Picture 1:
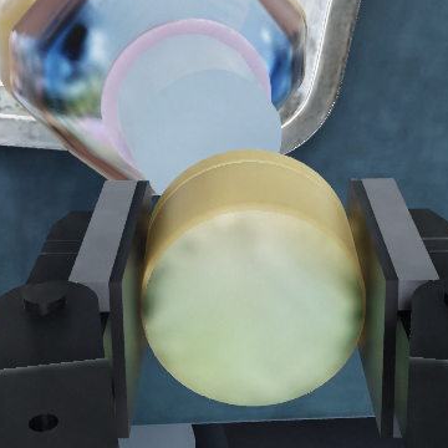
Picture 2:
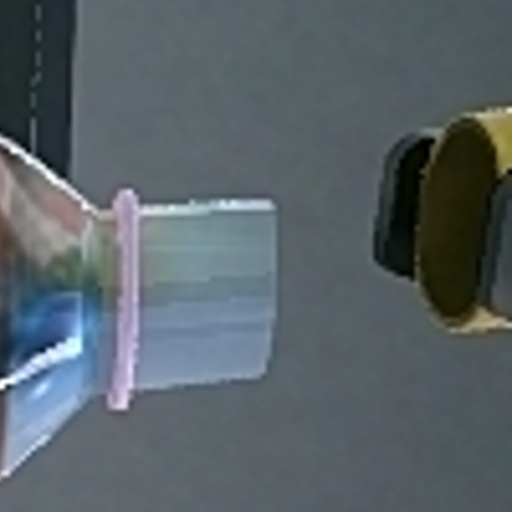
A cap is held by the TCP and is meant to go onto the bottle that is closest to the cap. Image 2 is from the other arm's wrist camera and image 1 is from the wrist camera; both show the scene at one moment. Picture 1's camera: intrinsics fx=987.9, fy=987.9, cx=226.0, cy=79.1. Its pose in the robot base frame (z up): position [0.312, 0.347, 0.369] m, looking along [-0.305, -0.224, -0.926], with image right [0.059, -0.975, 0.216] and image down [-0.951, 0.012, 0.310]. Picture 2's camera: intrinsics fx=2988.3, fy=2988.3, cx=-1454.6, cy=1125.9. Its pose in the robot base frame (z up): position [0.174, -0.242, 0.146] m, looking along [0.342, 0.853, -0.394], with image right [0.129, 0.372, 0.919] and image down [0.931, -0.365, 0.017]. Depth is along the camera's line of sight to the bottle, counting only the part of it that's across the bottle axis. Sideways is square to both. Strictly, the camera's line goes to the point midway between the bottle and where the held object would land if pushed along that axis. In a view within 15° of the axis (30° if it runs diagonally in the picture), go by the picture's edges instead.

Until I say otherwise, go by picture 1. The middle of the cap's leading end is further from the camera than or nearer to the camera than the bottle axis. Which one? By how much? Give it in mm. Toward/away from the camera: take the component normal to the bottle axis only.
Further, 7.4 mm
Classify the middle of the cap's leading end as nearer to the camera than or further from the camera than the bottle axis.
Further
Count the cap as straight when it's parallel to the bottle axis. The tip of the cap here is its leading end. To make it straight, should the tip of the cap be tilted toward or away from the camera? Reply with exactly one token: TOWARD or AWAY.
TOWARD
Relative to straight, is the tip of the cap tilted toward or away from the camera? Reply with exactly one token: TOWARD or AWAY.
AWAY
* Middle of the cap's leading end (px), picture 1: (248, 243)
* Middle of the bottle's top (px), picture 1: (209, 141)
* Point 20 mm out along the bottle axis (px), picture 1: (234, 187)
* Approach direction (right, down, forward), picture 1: [-0.22, -0.31, 0.93]
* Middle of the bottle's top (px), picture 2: (265, 287)
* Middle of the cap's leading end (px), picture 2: (457, 223)
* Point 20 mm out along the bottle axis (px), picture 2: (413, 275)
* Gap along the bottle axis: 25.1 mm
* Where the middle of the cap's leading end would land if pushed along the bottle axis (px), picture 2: (270, 240)
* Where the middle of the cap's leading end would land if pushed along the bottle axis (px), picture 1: (215, 179)
